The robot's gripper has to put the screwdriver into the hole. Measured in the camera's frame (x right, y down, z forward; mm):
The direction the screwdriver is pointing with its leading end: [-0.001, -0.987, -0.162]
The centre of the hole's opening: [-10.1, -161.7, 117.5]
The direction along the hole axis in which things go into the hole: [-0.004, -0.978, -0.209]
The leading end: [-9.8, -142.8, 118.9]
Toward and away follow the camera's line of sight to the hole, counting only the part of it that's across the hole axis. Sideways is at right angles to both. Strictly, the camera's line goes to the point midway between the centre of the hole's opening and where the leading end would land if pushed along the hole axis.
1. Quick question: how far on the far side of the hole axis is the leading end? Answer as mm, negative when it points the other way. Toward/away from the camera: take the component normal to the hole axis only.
-2.6

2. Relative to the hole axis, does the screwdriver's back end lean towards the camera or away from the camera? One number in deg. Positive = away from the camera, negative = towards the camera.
-2.7

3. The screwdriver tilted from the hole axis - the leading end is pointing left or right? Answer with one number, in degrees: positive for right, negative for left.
0.4

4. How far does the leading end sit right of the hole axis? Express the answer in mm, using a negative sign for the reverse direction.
0.1
